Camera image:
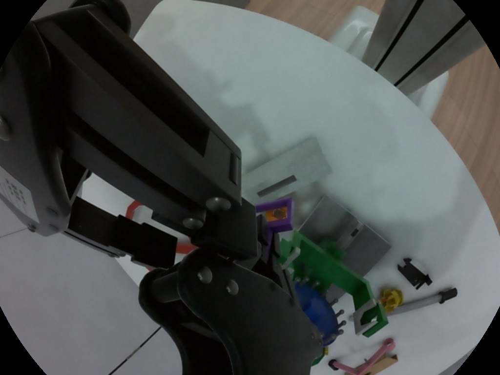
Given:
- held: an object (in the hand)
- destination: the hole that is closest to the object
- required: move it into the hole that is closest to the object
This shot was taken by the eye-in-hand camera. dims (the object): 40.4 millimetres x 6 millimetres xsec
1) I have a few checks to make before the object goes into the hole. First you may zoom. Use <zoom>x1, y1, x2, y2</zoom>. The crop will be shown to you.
<zoom>200, 110, 320, 230</zoom>
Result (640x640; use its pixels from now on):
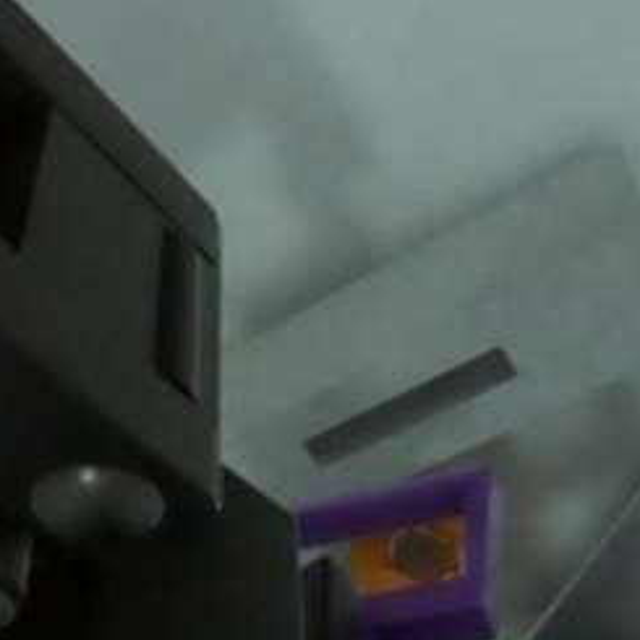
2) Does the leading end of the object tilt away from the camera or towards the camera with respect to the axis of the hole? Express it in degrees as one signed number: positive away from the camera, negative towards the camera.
-1.5
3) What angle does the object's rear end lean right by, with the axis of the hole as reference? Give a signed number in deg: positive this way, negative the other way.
-1.1
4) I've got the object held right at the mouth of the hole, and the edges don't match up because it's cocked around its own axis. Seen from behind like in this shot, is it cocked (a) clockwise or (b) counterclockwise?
a
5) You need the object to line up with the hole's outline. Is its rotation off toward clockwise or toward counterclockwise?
It's off toward clockwise.
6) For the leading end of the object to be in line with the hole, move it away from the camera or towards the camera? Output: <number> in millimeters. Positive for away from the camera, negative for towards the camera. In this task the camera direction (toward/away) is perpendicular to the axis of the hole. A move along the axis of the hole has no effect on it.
13
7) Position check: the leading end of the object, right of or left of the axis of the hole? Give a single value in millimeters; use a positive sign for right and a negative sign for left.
-6
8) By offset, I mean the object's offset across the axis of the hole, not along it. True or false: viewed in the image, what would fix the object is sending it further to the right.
True
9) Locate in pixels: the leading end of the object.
(351, 504)
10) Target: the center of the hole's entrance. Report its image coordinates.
(406, 410)
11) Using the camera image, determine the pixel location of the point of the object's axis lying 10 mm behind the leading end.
(340, 554)
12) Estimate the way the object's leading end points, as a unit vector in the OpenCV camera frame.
[0.20, -0.56, 0.80]
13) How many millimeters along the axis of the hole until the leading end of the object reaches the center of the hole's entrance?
44 mm
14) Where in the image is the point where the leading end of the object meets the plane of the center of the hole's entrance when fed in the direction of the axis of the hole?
(381, 342)
